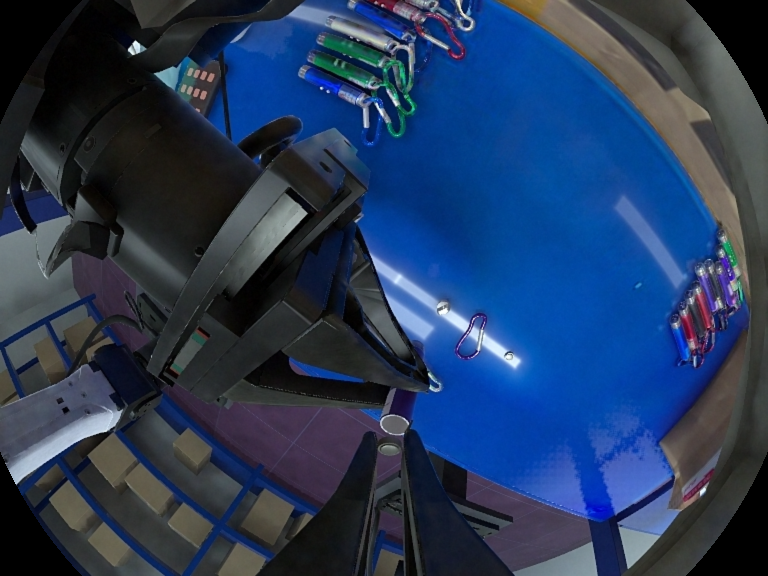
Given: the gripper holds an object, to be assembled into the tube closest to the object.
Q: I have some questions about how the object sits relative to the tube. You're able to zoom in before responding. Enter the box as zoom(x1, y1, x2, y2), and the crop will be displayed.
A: zoom(350, 380, 450, 480)
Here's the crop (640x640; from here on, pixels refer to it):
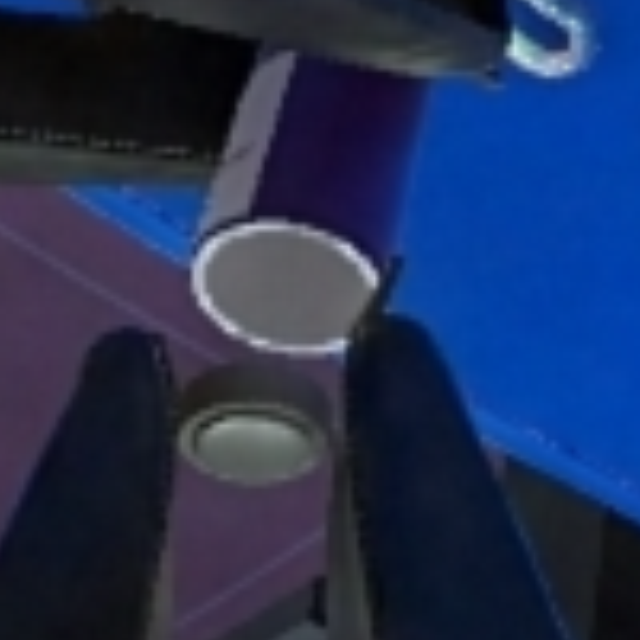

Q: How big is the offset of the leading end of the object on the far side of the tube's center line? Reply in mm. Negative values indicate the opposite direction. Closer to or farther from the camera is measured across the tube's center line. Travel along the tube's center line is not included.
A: -2

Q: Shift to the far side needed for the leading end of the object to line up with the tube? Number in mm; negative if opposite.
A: 2

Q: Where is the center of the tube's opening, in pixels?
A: [287, 289]

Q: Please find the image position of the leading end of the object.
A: [254, 403]

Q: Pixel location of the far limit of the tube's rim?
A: [272, 341]

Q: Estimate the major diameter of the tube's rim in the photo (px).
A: 172

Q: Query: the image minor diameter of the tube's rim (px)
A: 111

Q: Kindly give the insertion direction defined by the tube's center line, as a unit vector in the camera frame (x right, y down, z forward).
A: [0.23, -0.33, 0.91]

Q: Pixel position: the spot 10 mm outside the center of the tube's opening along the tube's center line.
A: [252, 406]

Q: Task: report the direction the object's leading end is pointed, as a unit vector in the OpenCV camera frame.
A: [0.04, -0.38, 0.92]

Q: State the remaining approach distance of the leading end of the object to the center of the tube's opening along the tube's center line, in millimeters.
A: 12 mm

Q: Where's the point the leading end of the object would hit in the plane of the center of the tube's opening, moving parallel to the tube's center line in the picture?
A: [294, 266]
